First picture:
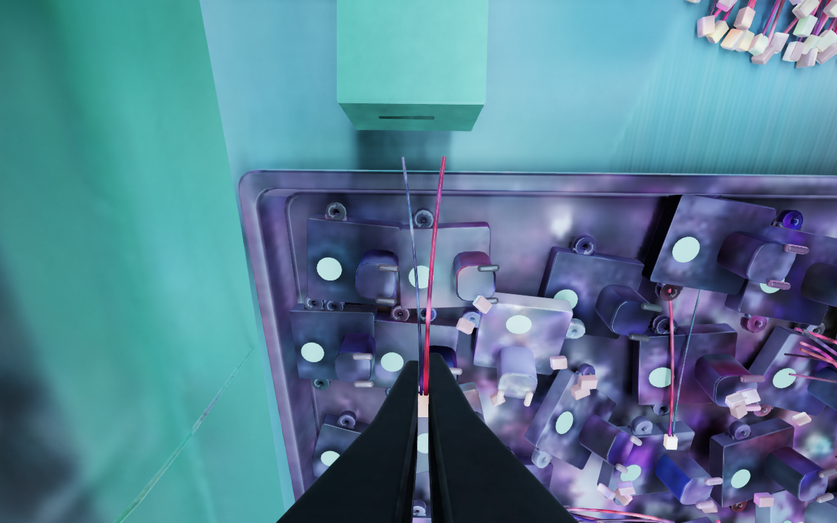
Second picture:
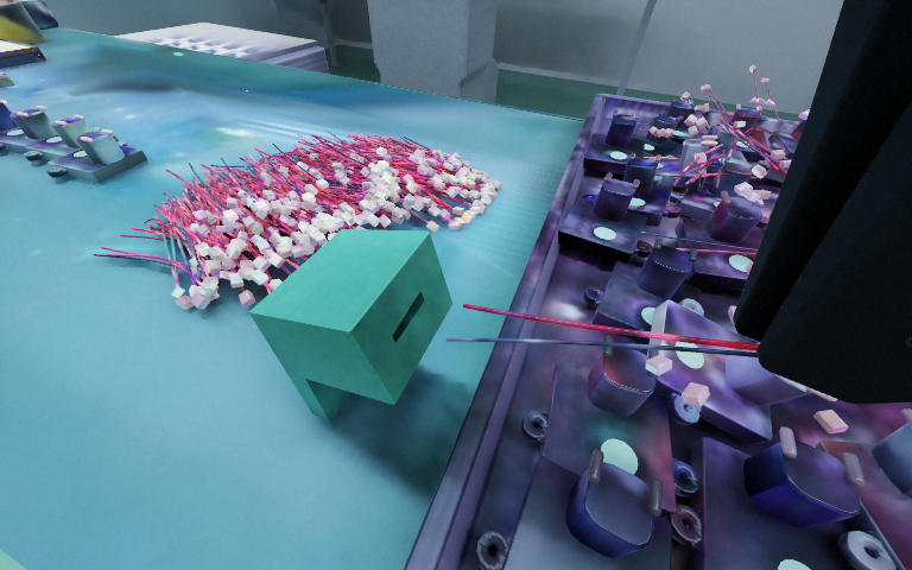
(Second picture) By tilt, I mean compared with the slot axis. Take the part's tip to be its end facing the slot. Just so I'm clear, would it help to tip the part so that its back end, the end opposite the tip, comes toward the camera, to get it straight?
No
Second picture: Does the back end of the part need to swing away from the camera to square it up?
Yes
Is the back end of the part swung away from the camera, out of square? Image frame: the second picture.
No
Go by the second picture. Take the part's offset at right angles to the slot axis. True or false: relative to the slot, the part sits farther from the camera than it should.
True
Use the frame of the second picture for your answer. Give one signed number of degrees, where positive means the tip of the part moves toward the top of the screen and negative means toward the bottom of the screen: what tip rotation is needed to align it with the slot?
2
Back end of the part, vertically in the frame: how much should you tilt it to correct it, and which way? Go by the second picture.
2°, down
